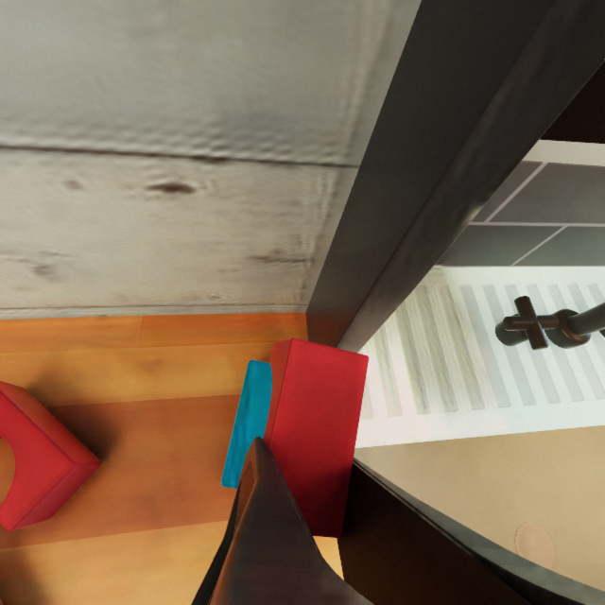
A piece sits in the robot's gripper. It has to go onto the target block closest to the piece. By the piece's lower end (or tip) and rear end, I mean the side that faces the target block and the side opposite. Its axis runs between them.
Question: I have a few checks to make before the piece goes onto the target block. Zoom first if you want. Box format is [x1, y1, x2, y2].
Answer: [120, 310, 360, 550]
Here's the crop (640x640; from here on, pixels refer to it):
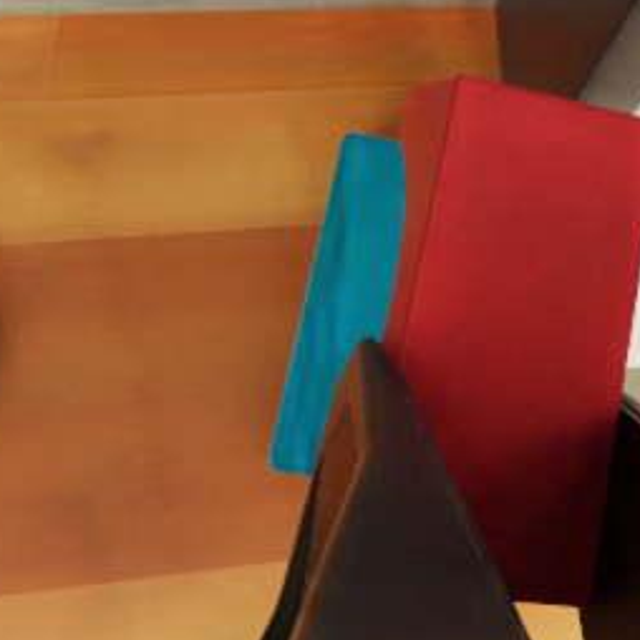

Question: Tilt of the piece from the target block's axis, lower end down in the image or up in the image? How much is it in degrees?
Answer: up, 15°

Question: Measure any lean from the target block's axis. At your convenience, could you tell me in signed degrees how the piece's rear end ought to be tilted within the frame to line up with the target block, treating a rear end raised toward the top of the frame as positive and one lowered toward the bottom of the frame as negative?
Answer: +15°

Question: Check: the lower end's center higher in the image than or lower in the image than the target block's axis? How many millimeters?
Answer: lower, 1.1 mm

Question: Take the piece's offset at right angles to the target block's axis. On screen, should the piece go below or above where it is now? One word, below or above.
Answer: above

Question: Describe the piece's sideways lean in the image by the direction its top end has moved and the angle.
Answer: Right, 9°

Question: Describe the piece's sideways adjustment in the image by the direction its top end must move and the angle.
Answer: Left, 9°

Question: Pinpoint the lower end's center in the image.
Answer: (460, 296)

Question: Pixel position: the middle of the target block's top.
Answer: (391, 300)

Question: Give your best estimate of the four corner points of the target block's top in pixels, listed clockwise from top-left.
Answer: (343, 129), (497, 158), (447, 498), (265, 469)

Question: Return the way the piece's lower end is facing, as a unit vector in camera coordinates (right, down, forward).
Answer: [-0.30, 0.16, 0.94]

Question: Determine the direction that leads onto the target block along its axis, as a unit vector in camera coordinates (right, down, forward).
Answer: [-0.14, 0.42, 0.90]

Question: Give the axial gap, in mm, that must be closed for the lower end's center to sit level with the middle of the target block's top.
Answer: Unclear from nearly end-on: roughly 8 to 25 mm. A side view would settle it.

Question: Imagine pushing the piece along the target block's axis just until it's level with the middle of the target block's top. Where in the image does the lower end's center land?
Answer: (446, 307)

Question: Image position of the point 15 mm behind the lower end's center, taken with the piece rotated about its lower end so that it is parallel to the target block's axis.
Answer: (472, 286)

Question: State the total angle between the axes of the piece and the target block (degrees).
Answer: 17°
